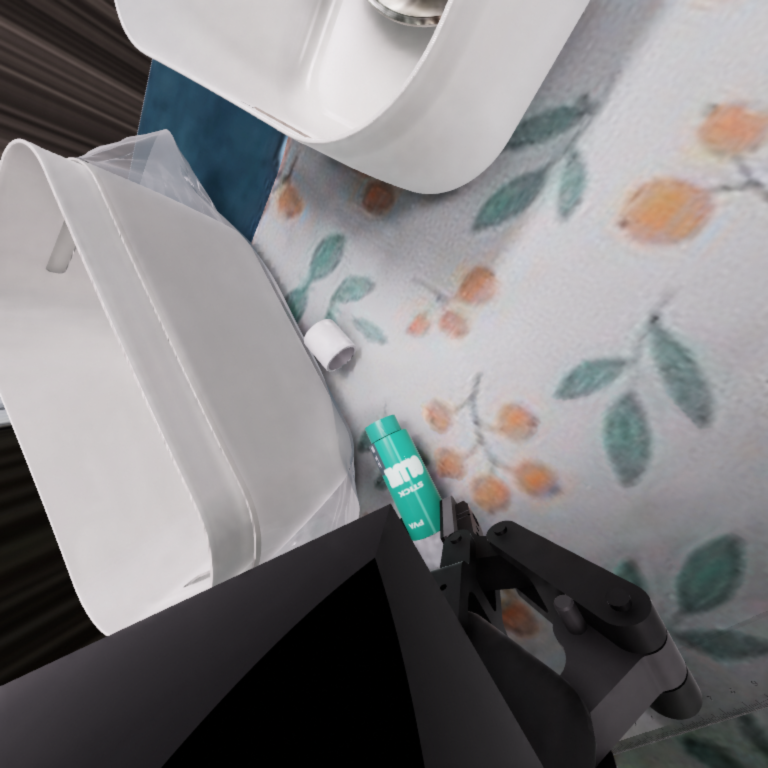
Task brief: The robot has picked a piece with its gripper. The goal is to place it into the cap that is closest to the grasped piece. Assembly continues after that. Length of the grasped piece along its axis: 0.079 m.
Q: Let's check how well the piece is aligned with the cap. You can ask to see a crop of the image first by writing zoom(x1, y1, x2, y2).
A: zoom(270, 290, 530, 550)
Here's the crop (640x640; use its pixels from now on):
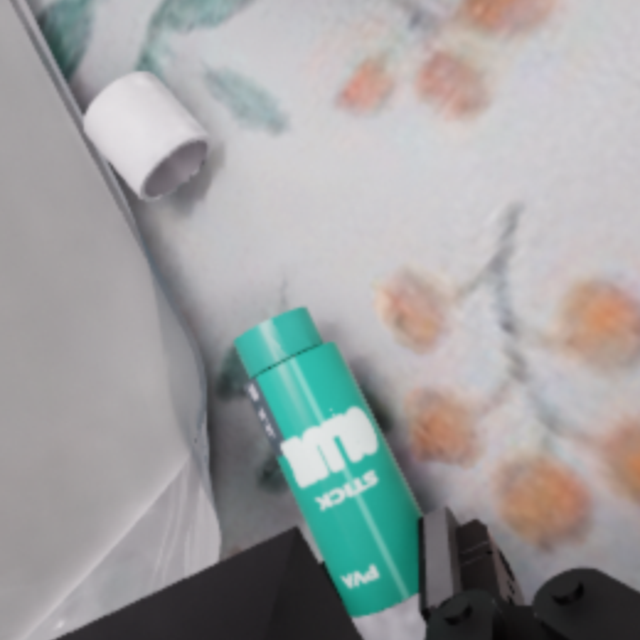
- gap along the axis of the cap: 48.0 mm
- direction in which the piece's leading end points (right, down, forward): [-0.43, -0.87, 0.24]
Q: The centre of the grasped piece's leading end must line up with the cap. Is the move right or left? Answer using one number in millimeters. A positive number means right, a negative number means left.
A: 7.6
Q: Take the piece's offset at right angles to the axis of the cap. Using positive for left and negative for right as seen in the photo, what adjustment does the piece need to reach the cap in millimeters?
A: -7.6 mm
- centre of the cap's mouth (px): (176,169)
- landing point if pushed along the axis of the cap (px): (147,180)
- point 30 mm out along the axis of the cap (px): (250,253)
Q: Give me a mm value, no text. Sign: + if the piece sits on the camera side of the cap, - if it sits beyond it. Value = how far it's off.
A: 7.4
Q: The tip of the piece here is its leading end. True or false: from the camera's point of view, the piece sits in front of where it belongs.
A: True
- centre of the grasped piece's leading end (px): (270,324)
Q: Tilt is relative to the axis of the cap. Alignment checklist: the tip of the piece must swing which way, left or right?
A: left
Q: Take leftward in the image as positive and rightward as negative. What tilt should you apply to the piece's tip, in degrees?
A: 15°
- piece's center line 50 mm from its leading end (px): (367,525)
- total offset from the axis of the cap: 10.6 mm
